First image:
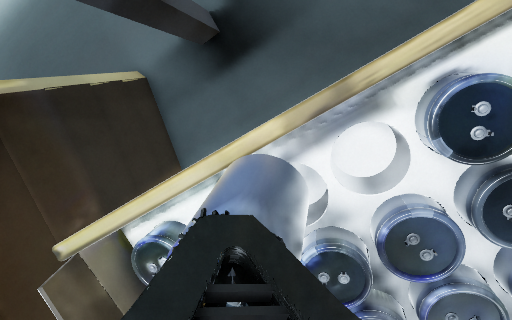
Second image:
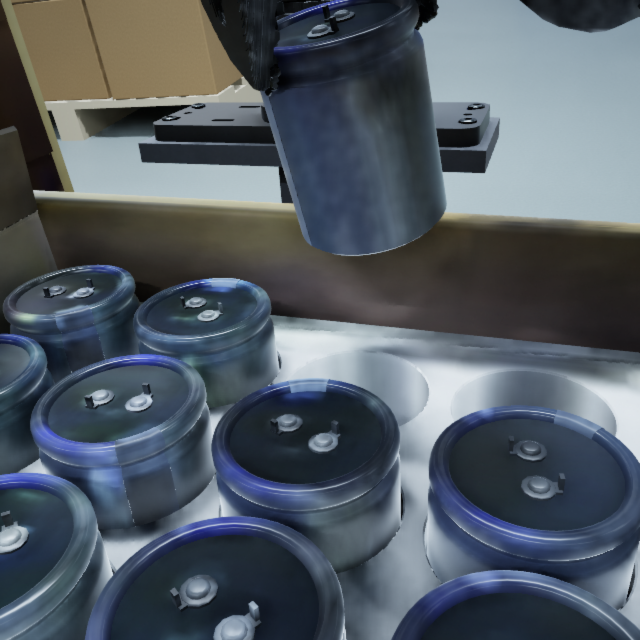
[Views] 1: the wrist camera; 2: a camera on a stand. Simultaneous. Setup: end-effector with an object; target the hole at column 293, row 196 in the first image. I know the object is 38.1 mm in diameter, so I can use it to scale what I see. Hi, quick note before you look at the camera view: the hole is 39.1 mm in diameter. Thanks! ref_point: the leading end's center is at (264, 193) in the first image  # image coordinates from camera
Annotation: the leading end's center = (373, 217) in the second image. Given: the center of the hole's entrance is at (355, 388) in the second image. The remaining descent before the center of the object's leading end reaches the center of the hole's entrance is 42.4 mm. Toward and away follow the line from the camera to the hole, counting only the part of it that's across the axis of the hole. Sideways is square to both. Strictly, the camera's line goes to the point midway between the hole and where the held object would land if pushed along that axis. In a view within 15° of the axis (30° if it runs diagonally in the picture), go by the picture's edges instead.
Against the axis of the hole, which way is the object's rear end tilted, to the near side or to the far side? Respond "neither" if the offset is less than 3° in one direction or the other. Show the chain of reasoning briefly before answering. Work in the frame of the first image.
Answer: If it were straight, the object would be seen about 23° from end-on
It's seen about 35° from end-on
Its rear end leans 35 - 23 = 12° to the far side, so its leading end points to the near side
Answer: Far side
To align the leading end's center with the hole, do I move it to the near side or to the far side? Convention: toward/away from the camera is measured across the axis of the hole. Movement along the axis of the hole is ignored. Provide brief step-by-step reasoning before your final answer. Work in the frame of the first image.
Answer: The first image: leading end at (264, 193), hole at (293, 196)
The second image: leading end at (373, 217), hole at (355, 388)
Let g be the gap along the axis, d the offset away from the first image's camera, and s the offset to the right in the first image
s ≈ -13.3 mm
In the first image it looks 2.8 mm out along the axis: 0.36 g + 0.93 d + 0.1 s = 2.8
In the second image it looks 44.4 mm out along the axis: 0.82 g - 0.2 d - 0.53 s = 44.4
Solving: g = 42.6 mm, d = -12.1 mm
Answer: Far side
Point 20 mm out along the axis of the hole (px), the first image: (288, 209)
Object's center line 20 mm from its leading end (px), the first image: (252, 222)
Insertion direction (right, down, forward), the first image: [0.23, -0.23, 0.95]
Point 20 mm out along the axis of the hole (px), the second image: (352, 324)
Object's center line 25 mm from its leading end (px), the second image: (353, 127)
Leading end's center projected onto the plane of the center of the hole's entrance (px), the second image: (376, 355)
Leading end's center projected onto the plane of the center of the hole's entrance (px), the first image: (279, 167)
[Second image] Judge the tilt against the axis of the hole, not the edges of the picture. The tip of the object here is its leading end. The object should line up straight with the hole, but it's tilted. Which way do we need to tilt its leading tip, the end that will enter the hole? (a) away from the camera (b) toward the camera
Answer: b
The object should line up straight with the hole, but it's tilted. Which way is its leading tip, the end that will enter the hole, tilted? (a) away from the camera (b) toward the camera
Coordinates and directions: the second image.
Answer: a
